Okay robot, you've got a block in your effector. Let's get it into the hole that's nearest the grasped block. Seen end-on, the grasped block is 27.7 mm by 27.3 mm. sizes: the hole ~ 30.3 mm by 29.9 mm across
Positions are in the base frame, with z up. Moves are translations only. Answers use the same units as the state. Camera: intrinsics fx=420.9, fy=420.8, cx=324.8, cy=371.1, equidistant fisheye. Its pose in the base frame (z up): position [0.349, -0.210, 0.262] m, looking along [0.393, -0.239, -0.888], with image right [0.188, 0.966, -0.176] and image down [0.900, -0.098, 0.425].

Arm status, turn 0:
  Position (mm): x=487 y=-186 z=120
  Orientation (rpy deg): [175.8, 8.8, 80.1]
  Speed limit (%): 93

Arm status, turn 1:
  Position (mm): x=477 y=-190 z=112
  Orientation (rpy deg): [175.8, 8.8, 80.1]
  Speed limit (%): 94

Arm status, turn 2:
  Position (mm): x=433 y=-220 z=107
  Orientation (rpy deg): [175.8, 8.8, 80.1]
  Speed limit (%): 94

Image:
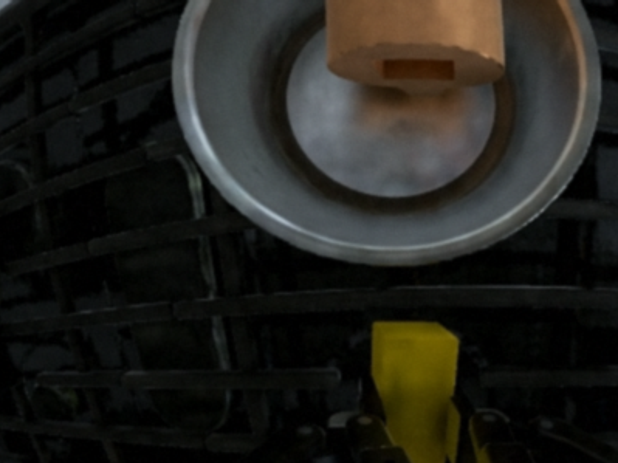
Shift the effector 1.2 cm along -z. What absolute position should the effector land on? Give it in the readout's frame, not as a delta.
x=433 y=-220 z=95
